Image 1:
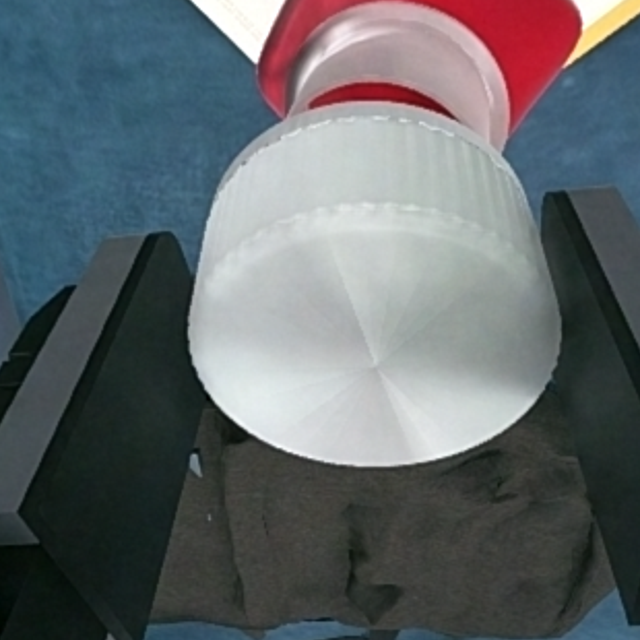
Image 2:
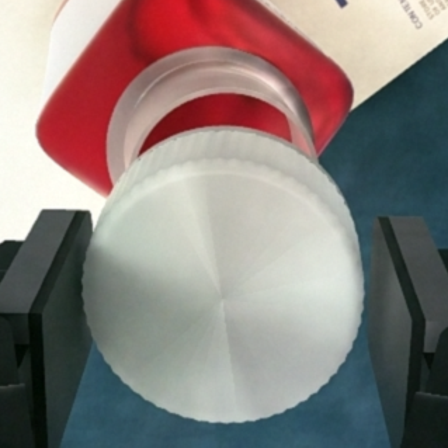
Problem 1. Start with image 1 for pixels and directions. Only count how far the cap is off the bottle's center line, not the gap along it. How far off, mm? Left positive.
-1.2 mm
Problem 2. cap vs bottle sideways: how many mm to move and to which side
1.2 mm, left
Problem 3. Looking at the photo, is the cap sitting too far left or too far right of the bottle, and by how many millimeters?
Too far right, 1.2 mm
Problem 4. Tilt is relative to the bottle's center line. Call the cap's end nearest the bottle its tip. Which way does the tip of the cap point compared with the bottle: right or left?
Left
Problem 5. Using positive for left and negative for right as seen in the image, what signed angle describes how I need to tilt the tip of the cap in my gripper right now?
-10°
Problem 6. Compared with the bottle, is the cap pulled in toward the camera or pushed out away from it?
Pulled in
